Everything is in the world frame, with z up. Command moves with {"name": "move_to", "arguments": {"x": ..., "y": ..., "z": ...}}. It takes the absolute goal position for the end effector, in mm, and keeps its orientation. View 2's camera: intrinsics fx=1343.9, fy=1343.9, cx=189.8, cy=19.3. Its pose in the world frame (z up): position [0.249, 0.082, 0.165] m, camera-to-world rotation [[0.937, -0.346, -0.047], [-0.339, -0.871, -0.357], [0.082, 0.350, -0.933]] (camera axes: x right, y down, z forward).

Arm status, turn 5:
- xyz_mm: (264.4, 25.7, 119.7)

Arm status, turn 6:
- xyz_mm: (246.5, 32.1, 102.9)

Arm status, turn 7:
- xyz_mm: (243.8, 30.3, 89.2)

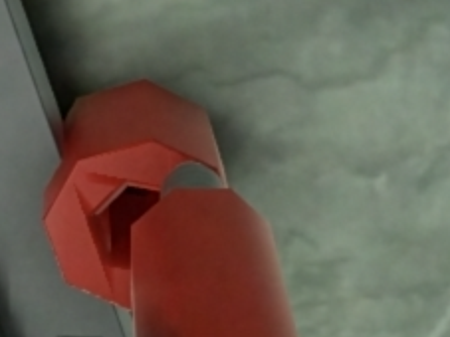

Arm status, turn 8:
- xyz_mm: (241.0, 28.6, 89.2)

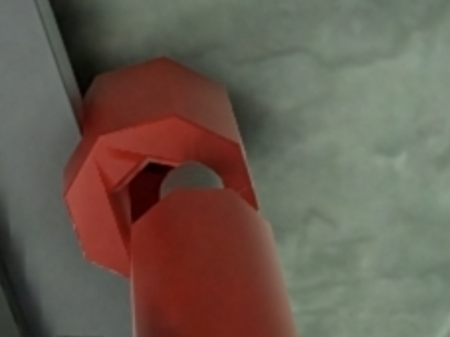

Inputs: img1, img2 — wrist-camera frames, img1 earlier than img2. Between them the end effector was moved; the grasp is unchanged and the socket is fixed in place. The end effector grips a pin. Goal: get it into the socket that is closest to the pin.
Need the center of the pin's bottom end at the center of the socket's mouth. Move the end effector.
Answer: {"name": "move_to", "arguments": {"x": 237.4, "y": 25.9, "z": 87.2}}
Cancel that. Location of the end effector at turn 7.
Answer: (243.8, 30.3, 89.2)
